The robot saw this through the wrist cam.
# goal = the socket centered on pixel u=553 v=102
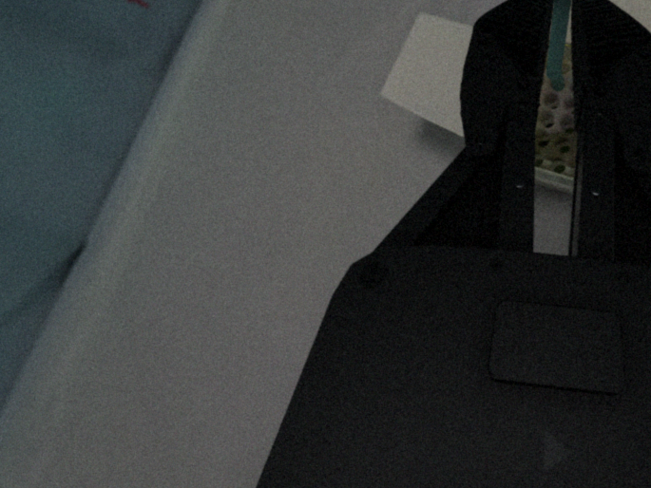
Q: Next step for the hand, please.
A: Swing the held stick's upper end 14 degrees left and 13 degrees towards the camera, pivoting on its lower end. Move the held stick 5 mm left and 6 mm towards the camera. Then guide it straight in.
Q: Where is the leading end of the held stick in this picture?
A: x=553, y=74
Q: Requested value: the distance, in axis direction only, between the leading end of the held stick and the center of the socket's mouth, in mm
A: 28 mm
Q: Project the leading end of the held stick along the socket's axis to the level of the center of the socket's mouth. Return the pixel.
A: x=557, y=91
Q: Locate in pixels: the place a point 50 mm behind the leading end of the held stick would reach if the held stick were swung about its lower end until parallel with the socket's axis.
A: x=542, y=30
